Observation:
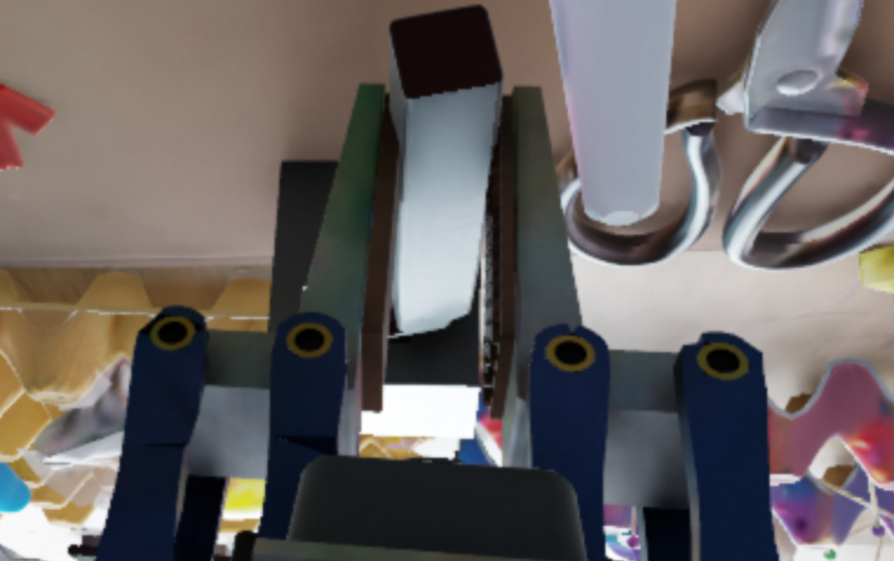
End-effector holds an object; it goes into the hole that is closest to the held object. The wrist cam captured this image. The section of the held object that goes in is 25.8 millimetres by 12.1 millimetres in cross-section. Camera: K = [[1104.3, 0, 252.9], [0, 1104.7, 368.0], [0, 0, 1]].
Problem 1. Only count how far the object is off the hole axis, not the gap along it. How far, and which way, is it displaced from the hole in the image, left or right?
15.3 mm right

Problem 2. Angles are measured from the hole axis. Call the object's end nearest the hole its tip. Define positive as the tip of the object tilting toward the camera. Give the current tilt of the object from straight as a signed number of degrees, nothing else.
-6

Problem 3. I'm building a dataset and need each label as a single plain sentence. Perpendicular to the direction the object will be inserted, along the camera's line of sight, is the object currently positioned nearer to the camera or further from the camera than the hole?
It is positioned nearer to the camera.

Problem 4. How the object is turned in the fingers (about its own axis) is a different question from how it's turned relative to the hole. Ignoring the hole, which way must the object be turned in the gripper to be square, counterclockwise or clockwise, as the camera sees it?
It must be turned clockwise in the gripper.

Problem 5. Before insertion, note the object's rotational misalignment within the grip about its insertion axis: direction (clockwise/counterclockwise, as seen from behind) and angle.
Counterclockwise, 15°

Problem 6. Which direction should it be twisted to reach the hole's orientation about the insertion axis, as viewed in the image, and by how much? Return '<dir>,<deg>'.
clockwise,13

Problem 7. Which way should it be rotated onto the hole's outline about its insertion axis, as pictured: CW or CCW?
CW

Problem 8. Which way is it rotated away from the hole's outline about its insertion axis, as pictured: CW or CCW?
CCW
